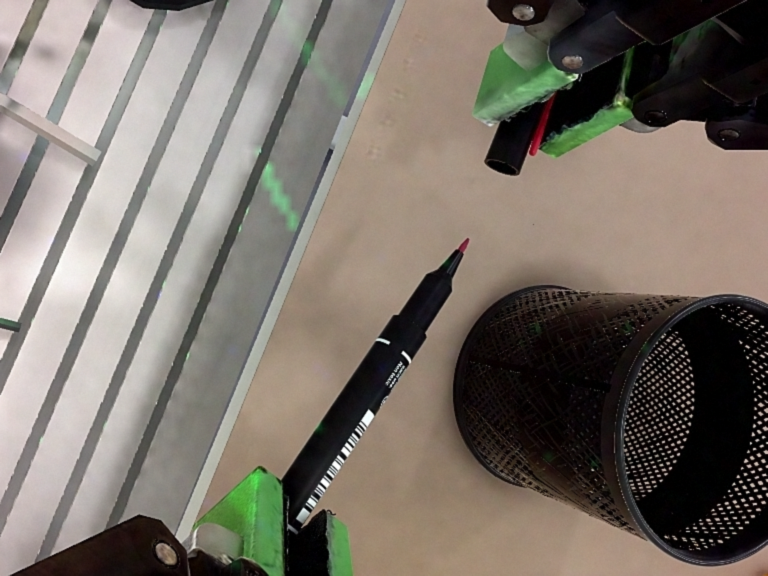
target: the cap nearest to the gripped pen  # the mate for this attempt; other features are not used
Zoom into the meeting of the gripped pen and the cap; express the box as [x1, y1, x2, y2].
[360, 90, 650, 380]
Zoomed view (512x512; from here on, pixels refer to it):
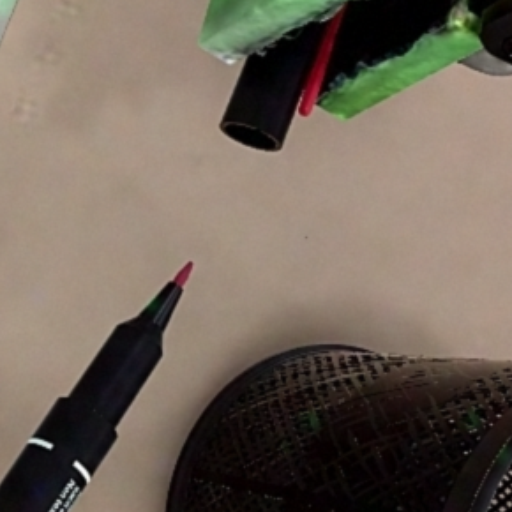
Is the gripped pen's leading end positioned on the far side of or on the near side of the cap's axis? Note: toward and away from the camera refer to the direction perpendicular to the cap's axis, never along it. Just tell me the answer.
Near side
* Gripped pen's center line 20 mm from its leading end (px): (125, 361)
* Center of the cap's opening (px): (250, 136)
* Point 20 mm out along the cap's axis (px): (206, 249)
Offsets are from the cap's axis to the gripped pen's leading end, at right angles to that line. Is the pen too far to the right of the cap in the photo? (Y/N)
N
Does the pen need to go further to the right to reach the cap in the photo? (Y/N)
Y
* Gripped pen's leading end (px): (192, 262)
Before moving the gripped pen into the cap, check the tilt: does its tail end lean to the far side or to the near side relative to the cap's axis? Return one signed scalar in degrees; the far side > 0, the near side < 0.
-13
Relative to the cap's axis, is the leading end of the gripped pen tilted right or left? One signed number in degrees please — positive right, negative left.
+11
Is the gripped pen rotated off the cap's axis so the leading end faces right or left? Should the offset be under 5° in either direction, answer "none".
Right
